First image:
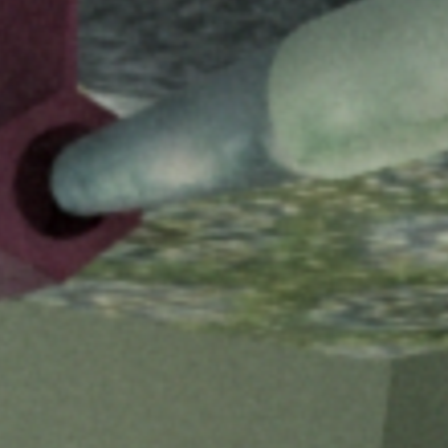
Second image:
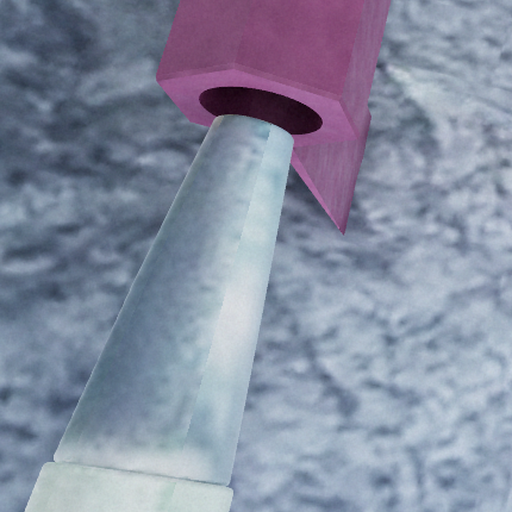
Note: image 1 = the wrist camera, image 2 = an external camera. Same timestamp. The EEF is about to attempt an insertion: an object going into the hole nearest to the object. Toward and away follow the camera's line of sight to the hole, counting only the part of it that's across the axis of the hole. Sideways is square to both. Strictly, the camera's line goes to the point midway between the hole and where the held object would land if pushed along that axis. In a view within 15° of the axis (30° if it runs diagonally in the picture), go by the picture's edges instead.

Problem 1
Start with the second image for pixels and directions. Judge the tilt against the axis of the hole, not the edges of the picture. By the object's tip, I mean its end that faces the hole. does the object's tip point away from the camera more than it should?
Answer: no
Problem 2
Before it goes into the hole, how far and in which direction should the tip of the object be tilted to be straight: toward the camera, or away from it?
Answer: 2.5° away from the camera
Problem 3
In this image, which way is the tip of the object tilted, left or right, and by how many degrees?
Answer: Right, 3.7 degrees
